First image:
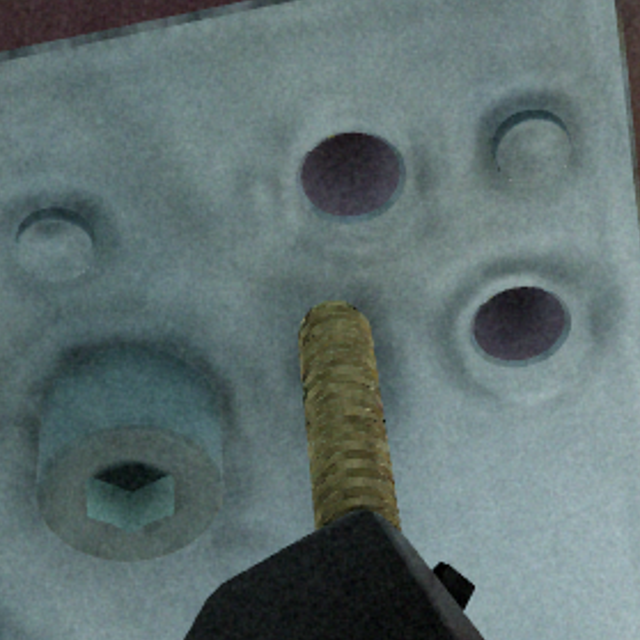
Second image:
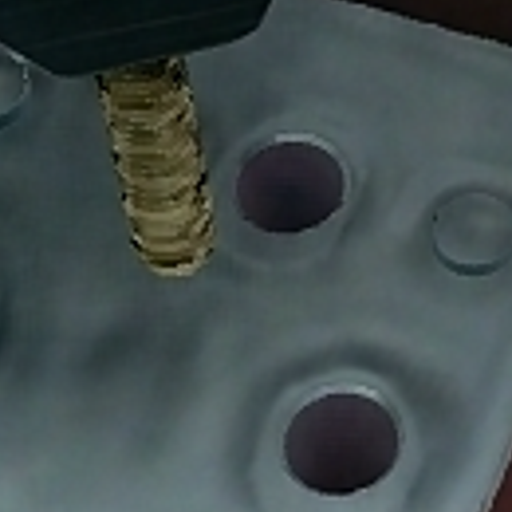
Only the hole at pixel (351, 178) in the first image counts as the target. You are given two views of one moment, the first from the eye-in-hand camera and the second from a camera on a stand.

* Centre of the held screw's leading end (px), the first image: [333, 321]
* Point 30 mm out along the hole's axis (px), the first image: [409, 495]
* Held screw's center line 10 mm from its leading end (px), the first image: [345, 416]
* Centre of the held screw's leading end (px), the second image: [178, 253]
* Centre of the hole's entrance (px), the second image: [289, 183]
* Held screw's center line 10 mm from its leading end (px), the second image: [158, 153]
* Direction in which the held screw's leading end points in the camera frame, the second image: [-0.01, 0.63, 0.78]
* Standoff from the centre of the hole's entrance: 3.6 mm
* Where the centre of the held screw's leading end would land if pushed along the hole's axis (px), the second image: [185, 285]
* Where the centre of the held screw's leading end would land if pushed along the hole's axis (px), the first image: [328, 289]
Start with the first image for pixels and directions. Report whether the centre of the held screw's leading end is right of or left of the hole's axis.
Left
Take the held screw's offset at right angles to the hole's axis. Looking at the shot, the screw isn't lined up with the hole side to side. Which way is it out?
Left
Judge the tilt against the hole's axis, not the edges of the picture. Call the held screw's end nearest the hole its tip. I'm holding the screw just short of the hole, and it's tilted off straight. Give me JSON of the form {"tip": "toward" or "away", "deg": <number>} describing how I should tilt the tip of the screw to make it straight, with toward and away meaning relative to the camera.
{"tip": "toward", "deg": 2}
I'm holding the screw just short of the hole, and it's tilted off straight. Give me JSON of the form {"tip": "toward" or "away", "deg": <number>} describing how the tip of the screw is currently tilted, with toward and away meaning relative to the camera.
{"tip": "away", "deg": 2}
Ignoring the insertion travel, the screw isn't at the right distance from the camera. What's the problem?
It's too far from the camera.
